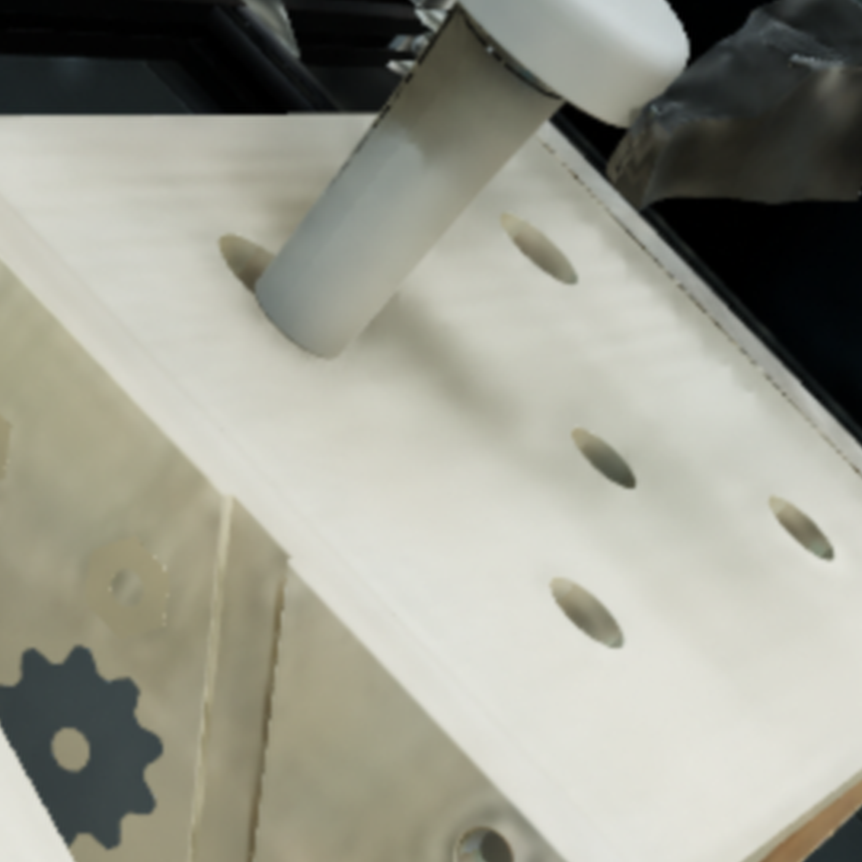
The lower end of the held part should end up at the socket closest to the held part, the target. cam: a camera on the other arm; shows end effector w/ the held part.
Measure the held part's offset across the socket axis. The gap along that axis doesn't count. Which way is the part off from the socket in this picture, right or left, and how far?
Right, 5.7 mm

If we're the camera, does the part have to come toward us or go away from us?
away from us

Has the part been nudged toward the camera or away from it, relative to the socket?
Toward it
